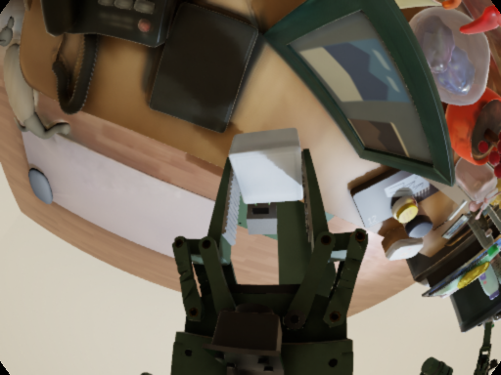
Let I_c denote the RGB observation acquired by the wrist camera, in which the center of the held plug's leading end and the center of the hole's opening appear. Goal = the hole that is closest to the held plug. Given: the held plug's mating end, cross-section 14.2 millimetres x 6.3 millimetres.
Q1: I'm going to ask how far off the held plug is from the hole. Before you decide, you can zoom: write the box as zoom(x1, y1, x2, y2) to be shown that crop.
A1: zoom(220, 130, 320, 230)
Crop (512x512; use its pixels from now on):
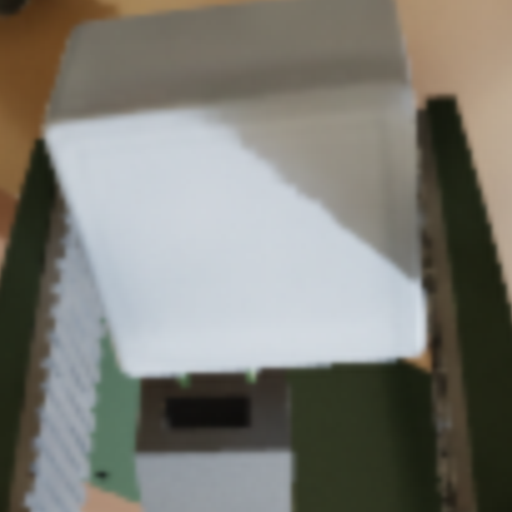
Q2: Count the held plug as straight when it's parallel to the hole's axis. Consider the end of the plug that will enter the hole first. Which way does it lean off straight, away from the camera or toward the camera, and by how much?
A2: Away from the camera, 4.0°
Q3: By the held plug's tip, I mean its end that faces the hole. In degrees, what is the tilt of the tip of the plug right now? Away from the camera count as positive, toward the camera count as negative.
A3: +4.0°
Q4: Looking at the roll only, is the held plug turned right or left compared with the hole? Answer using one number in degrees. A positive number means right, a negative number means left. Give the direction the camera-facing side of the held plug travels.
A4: -2.9
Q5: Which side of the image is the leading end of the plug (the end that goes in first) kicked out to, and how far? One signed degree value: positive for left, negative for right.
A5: -6.5°
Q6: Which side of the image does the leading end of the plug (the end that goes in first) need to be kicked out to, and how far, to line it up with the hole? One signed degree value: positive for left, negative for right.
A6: 6.5°
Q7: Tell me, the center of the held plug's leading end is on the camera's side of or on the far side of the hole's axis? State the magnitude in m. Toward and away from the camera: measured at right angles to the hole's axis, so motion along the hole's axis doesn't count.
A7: 0.0018 m to the camera's side
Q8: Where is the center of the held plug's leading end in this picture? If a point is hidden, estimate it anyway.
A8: (218, 372)
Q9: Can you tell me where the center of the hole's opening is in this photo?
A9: (206, 412)
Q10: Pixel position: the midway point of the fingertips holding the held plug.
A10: (251, 163)
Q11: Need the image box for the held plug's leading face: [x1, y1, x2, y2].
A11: [180, 358, 256, 387]
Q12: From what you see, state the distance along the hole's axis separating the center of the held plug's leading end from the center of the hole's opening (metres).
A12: 0.0125
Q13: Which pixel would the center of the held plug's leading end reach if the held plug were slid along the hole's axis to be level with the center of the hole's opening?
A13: (221, 417)
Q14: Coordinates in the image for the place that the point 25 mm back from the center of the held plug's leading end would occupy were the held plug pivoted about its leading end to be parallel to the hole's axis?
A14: (211, 270)
